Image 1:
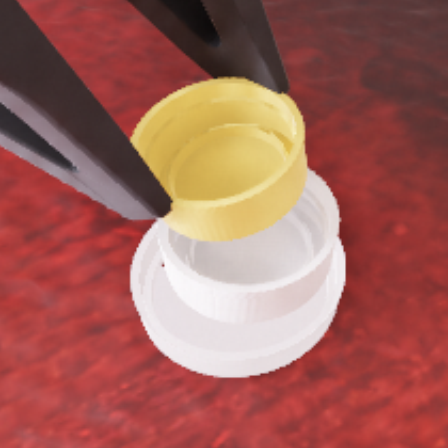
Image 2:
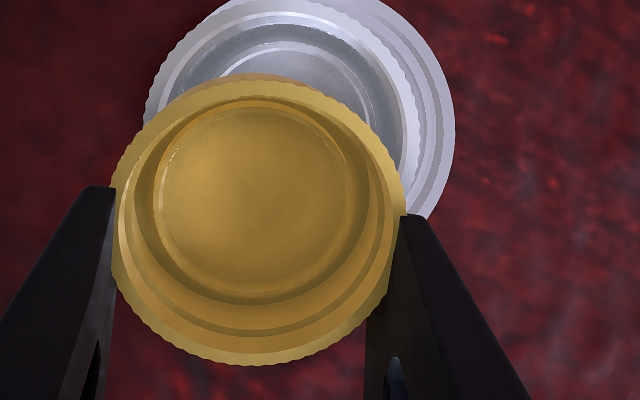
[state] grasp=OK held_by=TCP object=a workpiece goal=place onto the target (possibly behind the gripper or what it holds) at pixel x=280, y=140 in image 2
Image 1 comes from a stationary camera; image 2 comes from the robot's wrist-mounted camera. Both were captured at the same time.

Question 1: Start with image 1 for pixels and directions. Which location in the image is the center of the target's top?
x=250, y=217

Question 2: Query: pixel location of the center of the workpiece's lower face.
x=232, y=181

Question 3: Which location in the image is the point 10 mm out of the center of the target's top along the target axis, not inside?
x=250, y=184

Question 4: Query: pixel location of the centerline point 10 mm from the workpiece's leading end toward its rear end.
x=220, y=148

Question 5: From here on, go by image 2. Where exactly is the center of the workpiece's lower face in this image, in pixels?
x=253, y=194

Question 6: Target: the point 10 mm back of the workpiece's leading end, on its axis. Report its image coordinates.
x=257, y=222

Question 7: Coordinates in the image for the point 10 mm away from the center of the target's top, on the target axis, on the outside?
x=275, y=149

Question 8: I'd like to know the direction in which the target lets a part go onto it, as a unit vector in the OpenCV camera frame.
[0.00, -0.17, 0.99]

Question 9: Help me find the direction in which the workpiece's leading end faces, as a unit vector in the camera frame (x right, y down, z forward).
[-0.12, -0.30, 0.95]

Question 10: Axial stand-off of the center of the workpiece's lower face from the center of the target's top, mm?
4 mm

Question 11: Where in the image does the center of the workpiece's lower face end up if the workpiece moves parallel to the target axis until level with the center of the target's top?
x=256, y=189

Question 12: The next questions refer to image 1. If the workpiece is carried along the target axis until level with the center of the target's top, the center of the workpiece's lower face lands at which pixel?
x=232, y=194

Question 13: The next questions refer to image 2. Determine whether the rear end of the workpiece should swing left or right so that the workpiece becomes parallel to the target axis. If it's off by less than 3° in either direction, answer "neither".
left

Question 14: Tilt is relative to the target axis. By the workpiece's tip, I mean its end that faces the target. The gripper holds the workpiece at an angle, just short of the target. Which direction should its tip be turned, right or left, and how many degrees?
Right, 7.3 degrees

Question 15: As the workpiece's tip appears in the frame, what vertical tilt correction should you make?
Tip tilted down

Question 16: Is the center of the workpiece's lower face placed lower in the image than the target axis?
yes

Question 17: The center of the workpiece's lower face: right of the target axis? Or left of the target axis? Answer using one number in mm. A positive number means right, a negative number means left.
-3

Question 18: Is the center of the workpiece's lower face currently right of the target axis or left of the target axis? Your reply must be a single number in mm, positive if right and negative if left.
-3

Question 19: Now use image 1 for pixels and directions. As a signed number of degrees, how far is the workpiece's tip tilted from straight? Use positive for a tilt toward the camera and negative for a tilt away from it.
-1.7°

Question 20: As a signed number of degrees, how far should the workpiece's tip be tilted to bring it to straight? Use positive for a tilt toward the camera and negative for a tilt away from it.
+1.7°
